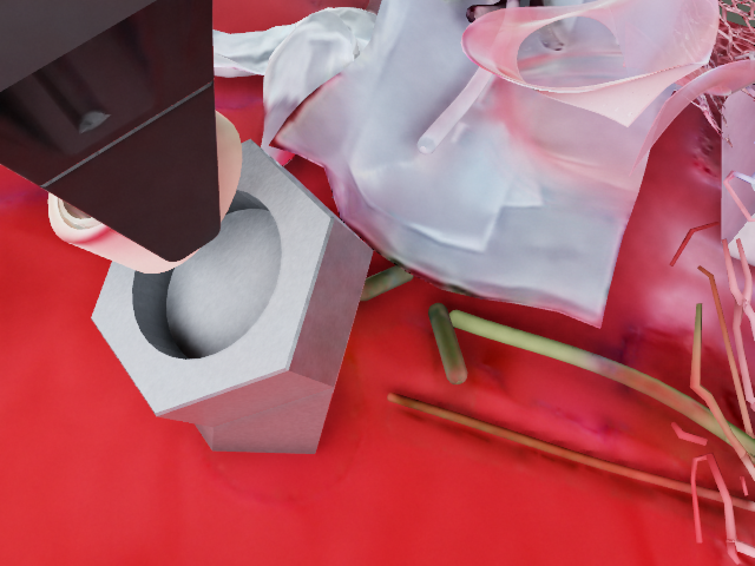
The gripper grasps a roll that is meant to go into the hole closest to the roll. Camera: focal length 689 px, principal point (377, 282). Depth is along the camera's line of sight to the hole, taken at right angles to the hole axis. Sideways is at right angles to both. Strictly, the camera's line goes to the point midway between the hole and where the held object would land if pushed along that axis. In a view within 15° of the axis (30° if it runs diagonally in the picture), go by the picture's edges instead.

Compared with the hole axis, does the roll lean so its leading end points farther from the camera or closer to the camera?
closer
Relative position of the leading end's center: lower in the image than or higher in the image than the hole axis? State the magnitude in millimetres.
higher, 11.6 mm
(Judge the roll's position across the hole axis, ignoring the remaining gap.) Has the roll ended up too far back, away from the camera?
Yes
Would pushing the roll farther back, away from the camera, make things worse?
Yes
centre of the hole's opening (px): (203, 271)
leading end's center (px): (179, 192)
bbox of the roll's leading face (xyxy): [119, 114, 245, 275]
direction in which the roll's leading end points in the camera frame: [0.52, 0.31, 0.79]
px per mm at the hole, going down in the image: 4.8
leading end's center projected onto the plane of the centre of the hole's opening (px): (198, 205)
